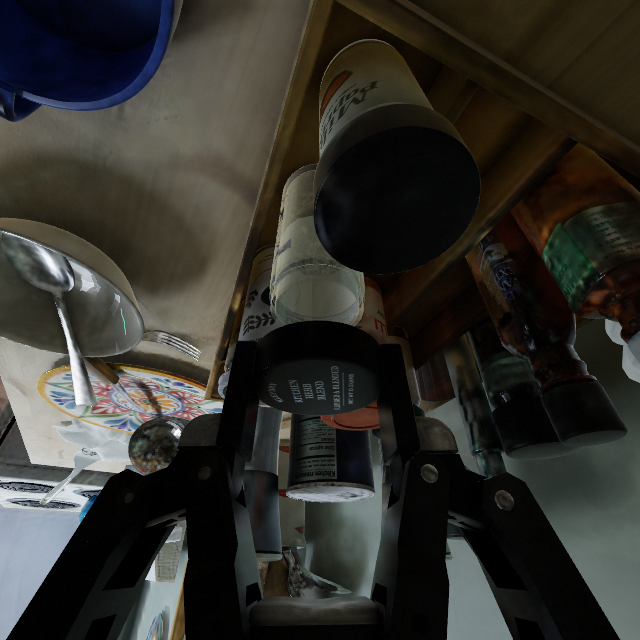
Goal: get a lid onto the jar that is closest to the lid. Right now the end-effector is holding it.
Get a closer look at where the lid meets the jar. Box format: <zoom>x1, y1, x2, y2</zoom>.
<zoom>200, 200, 420, 420</zoom>
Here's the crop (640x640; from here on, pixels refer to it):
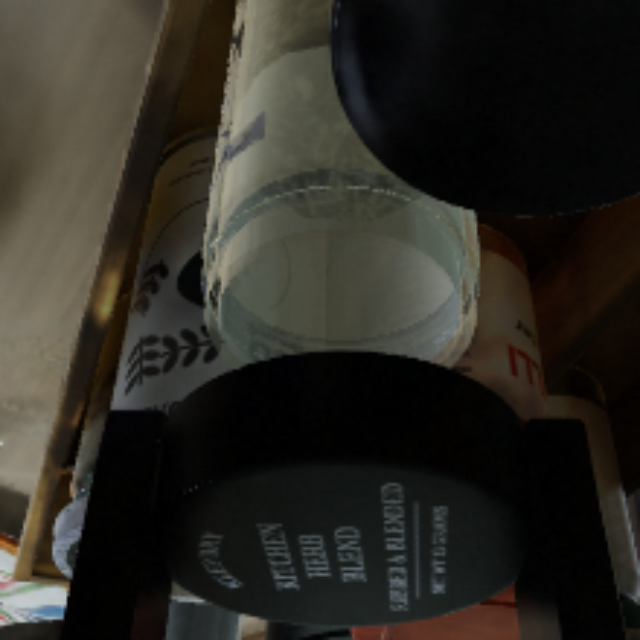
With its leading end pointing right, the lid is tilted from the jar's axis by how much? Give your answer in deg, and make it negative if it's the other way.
0.0
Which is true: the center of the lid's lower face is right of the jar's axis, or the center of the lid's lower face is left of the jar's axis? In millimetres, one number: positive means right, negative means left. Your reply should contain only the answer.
0.7
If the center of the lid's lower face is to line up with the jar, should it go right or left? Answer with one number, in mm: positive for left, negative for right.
0.7
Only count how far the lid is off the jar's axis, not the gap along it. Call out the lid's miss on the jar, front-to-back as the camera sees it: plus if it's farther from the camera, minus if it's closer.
-8.8 mm
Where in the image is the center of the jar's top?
[340, 325]
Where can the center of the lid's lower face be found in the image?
[344, 460]
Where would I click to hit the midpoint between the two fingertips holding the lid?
[343, 437]
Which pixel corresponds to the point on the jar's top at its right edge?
[476, 326]
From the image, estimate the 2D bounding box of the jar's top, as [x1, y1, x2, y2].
[206, 229, 474, 401]
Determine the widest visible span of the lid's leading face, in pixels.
369 px
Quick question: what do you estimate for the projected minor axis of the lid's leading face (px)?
192 px
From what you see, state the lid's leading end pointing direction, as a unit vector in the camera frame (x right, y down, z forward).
[0.00, -0.79, 0.61]
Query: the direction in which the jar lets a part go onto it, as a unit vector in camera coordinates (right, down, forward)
[0.00, -0.79, 0.61]
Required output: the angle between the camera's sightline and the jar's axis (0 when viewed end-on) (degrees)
50.6°
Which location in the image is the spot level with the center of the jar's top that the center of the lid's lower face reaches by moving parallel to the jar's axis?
[345, 289]
